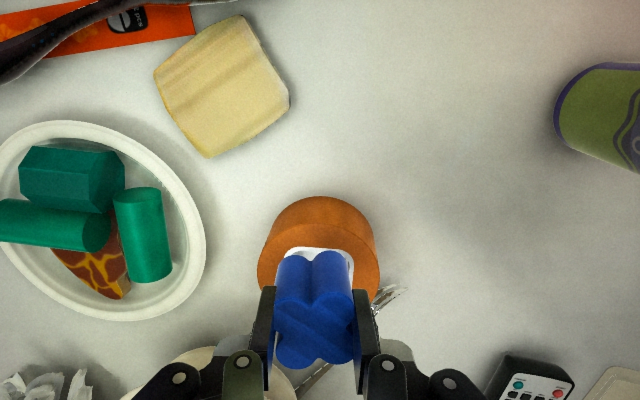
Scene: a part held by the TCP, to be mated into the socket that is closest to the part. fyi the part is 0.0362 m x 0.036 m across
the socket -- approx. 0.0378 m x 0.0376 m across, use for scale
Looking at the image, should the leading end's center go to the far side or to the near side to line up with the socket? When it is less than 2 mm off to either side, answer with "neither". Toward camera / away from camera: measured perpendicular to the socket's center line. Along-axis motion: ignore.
far side

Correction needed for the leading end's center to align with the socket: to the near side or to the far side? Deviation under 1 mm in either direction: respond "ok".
far side

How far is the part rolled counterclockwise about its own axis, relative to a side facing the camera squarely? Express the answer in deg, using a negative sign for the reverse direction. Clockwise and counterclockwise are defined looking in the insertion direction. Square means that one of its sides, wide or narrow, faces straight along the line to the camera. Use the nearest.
9

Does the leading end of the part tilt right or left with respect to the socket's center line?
left

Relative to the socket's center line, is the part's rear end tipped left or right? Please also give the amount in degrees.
right, 3 deg

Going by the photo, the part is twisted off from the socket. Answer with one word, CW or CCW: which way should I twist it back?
CW

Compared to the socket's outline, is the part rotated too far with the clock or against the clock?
against

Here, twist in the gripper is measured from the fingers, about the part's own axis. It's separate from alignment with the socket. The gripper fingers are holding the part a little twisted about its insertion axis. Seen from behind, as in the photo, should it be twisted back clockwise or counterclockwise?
Clockwise

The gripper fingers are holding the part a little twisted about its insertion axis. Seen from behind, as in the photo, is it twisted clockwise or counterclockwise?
Counterclockwise

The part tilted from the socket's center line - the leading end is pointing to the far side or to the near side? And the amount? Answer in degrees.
far side, 6 deg

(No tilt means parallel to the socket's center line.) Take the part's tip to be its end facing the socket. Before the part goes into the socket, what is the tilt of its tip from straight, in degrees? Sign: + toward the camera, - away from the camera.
-6°

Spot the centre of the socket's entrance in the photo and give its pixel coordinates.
(317, 278)

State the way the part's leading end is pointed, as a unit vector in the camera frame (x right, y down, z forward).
[-0.01, -0.30, 0.95]

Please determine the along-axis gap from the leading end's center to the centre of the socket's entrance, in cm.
2.73 cm

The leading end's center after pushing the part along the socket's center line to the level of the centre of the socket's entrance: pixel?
(318, 255)
